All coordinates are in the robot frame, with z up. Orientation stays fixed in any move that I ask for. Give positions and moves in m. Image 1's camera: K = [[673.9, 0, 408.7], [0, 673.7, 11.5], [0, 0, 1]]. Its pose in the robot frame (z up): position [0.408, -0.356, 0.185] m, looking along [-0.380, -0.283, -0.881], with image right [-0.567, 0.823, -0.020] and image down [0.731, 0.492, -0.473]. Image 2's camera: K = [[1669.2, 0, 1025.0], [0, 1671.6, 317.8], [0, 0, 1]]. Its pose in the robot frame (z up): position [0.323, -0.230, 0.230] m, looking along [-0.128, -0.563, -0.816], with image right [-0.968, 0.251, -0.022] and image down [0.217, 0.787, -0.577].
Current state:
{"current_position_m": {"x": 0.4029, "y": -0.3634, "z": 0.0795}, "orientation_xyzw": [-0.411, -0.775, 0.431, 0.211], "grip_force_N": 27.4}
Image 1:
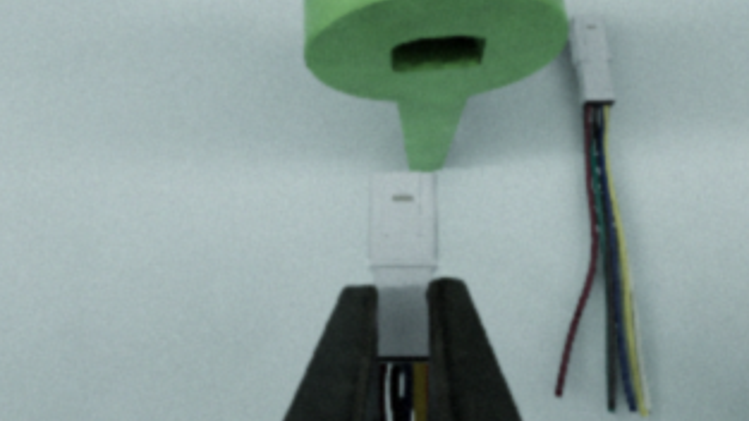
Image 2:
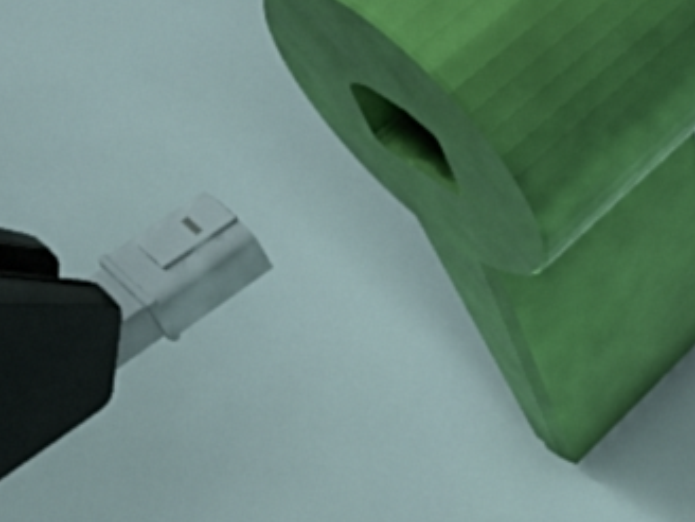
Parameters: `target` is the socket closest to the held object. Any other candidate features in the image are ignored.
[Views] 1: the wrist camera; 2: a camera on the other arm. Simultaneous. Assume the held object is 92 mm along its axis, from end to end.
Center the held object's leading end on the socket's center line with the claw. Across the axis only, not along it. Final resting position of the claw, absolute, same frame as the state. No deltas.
{"x": 0.3979, "y": -0.3574, "z": 0.0821}
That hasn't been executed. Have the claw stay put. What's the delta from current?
{"x": 0.0000, "y": 0.0000, "z": 0.0000}
